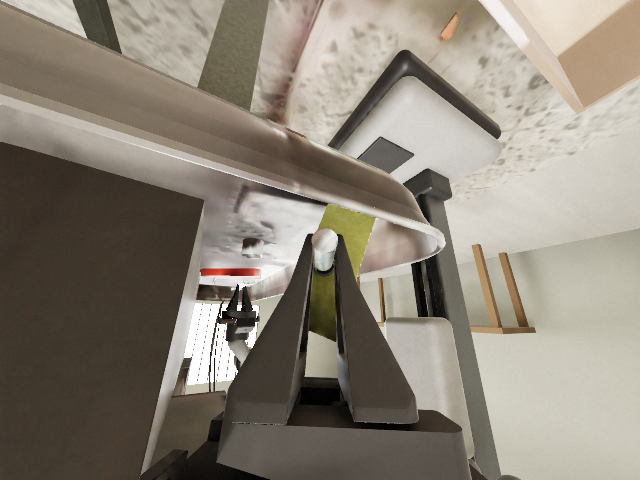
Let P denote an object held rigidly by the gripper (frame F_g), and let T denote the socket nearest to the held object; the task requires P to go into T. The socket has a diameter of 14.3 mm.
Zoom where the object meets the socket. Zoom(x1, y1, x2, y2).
zoom(280, 220, 380, 320)
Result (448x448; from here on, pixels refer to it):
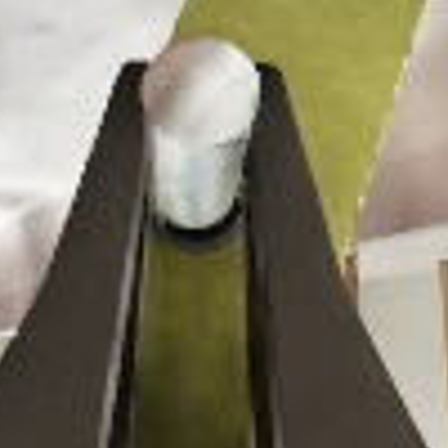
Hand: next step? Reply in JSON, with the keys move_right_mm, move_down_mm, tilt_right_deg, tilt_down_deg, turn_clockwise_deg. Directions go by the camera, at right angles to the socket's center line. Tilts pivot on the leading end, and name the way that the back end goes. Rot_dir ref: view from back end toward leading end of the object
{"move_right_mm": 0.2, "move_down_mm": 0.1, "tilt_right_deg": -5, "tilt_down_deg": 2, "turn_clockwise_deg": 0}
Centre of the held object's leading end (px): [194, 191]
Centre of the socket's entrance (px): [197, 196]
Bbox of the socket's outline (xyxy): [151, 152, 243, 242]
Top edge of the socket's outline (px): [196, 152]
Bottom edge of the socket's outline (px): [197, 242]
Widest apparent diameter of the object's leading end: 78 px
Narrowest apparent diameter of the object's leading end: 74 px
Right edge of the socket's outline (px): [243, 195]
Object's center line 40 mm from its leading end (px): [200, 91]
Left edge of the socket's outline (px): [151, 197]
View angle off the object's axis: 17°
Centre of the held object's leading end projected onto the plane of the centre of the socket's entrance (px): [195, 196]
